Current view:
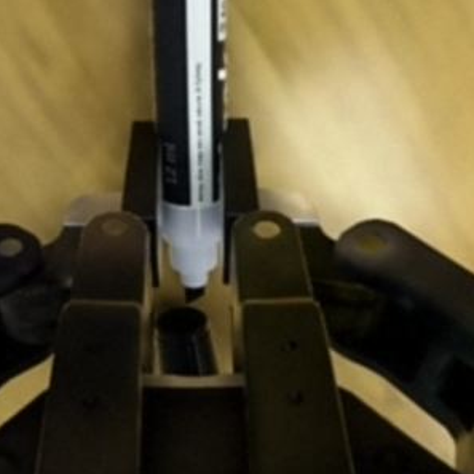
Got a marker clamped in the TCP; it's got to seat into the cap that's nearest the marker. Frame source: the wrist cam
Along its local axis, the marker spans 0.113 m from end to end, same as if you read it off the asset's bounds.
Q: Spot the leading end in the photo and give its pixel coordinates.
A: (191, 302)
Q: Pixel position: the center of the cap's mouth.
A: (180, 320)
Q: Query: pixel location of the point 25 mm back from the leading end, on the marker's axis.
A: (189, 220)
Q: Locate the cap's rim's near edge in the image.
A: (182, 334)
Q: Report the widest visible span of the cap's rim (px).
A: 46
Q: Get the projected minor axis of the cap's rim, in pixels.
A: 26
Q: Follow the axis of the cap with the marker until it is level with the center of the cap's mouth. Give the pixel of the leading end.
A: (196, 330)
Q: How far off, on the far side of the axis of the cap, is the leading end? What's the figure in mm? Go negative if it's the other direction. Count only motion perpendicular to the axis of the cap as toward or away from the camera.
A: -5.6
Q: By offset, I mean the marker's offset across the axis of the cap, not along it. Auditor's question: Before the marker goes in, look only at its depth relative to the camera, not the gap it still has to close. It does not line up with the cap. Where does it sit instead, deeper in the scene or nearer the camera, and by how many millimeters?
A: Nearer the camera, 5.6 mm
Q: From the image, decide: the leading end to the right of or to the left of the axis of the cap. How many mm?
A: 3.7 mm right
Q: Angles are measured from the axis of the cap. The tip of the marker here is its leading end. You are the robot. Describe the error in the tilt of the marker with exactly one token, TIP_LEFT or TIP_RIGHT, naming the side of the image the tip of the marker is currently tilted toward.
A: TIP_LEFT
